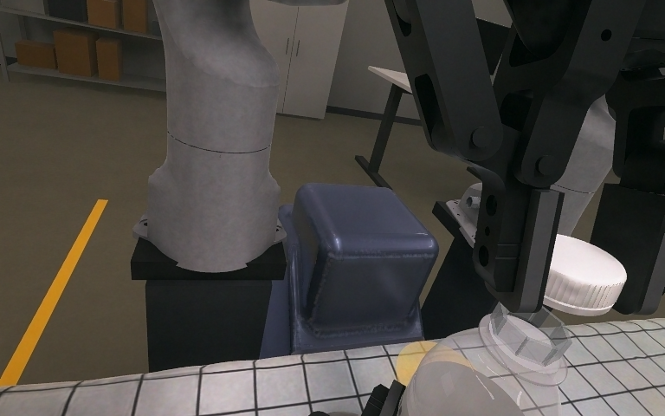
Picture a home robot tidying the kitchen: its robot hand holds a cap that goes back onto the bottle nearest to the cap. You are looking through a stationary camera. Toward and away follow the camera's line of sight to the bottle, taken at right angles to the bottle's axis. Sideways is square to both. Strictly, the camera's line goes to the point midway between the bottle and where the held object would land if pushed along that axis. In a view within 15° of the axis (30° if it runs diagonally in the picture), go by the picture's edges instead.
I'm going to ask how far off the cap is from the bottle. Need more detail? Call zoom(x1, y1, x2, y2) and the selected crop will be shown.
zoom(460, 236, 640, 416)
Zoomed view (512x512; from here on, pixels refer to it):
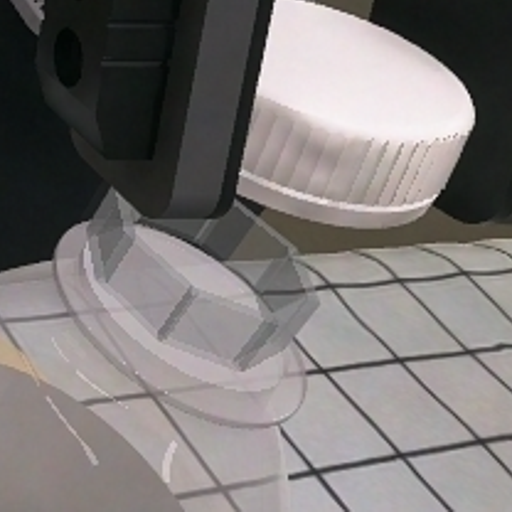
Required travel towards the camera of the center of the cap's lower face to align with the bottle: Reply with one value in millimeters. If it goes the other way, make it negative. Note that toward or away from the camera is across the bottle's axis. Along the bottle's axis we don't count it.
1
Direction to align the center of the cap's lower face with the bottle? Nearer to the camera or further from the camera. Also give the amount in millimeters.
1 mm nearer
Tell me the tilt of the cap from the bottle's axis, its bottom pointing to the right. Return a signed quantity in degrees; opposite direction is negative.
9
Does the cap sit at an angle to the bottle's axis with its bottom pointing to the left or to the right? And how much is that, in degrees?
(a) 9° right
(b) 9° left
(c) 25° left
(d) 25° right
a
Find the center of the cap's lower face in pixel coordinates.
[279, 140]
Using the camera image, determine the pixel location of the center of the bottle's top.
[212, 241]
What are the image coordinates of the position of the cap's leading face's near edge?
[241, 197]
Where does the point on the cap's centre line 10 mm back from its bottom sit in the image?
[309, 68]
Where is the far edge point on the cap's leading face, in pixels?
[310, 92]
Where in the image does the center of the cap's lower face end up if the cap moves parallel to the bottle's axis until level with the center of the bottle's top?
[211, 237]
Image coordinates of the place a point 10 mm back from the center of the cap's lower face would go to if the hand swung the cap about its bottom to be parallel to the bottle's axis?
[326, 73]
